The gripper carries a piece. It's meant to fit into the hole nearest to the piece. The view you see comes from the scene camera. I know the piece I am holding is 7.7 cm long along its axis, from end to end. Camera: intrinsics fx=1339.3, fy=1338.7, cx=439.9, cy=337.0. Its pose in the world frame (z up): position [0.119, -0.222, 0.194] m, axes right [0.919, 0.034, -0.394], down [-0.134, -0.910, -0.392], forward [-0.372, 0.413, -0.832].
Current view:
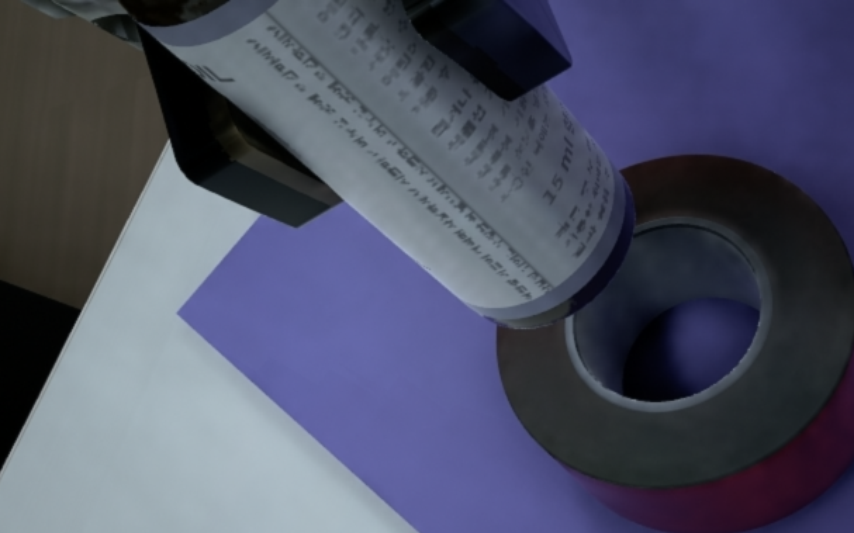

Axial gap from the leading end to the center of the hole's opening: 35.0 mm
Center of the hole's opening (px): [663, 311]

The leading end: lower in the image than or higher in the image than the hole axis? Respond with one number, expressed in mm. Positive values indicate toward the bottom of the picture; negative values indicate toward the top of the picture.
6.3

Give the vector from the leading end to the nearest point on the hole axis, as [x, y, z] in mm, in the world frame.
[4.8, 6.5, 0.0]

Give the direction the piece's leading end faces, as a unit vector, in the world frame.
[0.17, -0.08, -0.98]
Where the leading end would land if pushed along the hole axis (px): [631, 357]

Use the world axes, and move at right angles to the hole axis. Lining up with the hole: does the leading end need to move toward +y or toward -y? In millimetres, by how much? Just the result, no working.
+y, 6.5 mm

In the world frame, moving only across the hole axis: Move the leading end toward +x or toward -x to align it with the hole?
+x

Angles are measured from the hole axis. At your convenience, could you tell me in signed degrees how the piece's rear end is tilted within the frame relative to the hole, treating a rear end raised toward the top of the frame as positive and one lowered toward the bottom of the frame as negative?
+5°

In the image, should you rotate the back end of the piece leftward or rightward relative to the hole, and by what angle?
Rightward, 10°
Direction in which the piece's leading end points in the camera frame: [0.54, 0.43, 0.72]

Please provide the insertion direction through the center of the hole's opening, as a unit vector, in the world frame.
[0.00, 0.00, -1.00]
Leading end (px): [549, 244]
